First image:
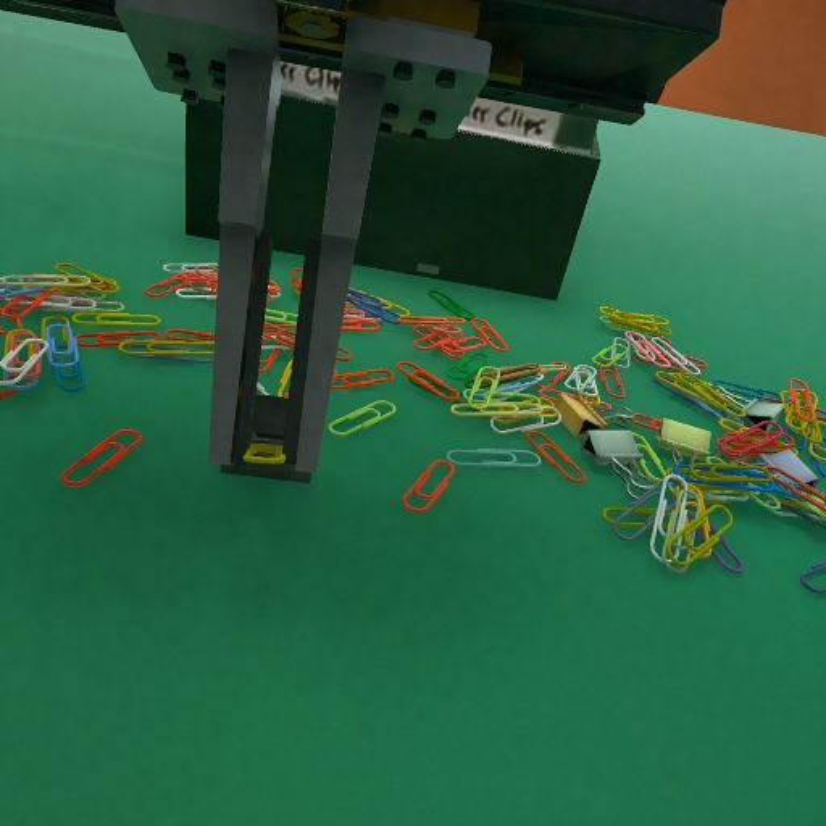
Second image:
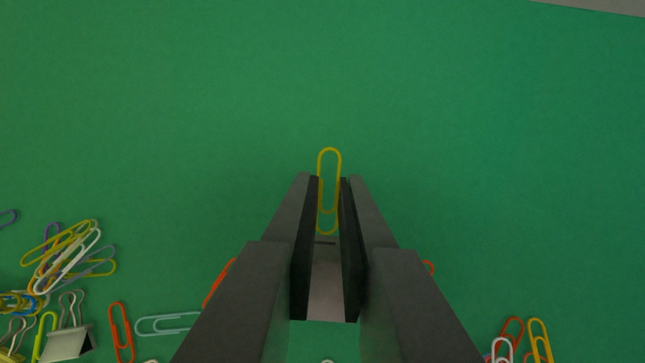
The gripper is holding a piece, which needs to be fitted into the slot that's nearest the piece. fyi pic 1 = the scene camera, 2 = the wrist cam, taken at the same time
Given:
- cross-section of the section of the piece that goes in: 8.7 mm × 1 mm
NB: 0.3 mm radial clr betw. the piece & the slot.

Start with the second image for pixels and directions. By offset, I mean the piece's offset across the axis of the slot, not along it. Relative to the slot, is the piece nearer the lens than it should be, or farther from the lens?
Farther
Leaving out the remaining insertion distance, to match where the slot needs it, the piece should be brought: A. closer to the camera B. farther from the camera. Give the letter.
A
